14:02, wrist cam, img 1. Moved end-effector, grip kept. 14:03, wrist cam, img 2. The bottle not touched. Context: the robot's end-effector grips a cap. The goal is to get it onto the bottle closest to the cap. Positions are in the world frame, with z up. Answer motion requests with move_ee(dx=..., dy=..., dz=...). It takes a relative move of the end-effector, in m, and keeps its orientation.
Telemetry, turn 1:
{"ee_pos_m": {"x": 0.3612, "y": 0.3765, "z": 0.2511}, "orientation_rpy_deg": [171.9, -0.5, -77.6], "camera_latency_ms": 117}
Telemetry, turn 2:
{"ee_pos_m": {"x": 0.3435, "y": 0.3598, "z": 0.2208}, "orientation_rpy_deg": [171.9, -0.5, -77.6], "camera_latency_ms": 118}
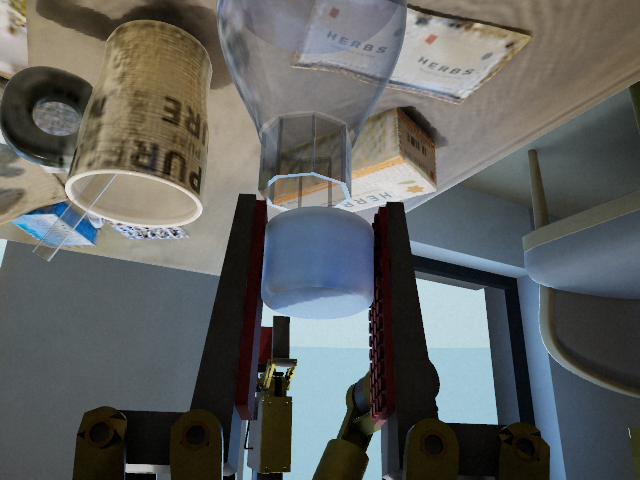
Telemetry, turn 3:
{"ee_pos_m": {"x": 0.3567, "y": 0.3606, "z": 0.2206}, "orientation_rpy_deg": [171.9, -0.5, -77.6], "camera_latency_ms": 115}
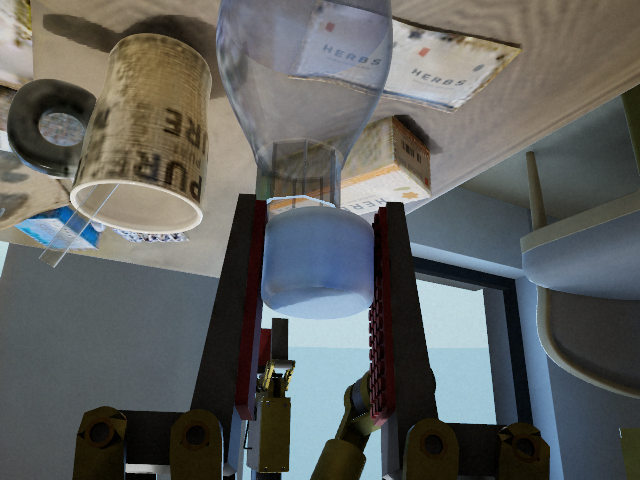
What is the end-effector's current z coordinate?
0.2206

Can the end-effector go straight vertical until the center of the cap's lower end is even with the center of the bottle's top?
move_ee(dx=0.0000, dy=0.0000, dz=-0.0074)

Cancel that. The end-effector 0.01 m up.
move_ee(dx=0.0000, dy=0.0000, dz=0.0100)
